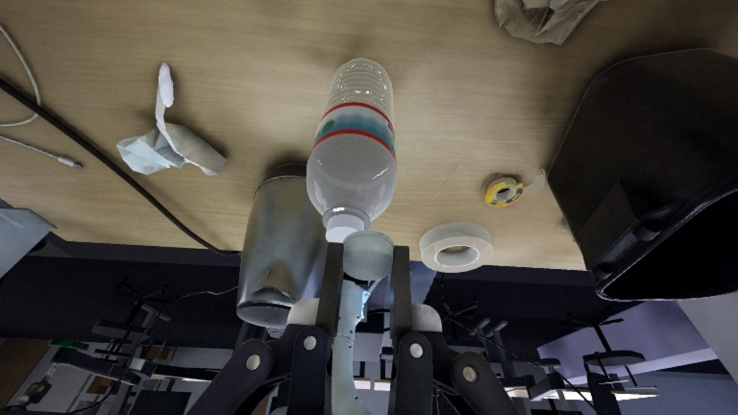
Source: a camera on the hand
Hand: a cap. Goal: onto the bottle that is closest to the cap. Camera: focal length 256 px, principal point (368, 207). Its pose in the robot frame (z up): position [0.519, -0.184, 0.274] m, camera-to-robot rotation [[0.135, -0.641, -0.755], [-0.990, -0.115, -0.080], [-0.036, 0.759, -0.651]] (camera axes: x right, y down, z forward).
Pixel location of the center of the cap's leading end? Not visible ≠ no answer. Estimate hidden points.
(368, 248)
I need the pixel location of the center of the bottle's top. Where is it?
(344, 238)
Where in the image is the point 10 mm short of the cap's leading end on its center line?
(367, 263)
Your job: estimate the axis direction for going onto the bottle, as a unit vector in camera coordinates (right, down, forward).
[0.04, -0.76, 0.65]
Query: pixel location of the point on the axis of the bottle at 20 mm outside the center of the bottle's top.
(341, 269)
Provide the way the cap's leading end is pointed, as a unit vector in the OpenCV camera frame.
[0.04, -0.66, 0.75]
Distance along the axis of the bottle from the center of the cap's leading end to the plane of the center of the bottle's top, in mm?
10.8 mm
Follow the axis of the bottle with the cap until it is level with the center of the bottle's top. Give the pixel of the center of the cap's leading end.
(369, 231)
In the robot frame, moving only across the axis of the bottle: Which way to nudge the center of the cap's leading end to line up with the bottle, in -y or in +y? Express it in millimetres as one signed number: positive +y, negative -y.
+12.9
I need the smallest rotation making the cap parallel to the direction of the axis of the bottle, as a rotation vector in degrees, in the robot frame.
[1, -8, 0]
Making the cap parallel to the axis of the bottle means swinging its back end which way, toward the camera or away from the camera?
away
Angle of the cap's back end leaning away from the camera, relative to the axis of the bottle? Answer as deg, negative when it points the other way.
-7.9
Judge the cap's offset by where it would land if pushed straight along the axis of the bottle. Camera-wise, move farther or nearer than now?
Farther
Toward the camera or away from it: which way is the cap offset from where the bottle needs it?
Toward
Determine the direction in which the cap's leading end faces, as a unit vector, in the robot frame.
[-0.14, -0.03, -0.99]
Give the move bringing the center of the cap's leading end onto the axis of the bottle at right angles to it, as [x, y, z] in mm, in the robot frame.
[-9.2, 12.9, 0.0]
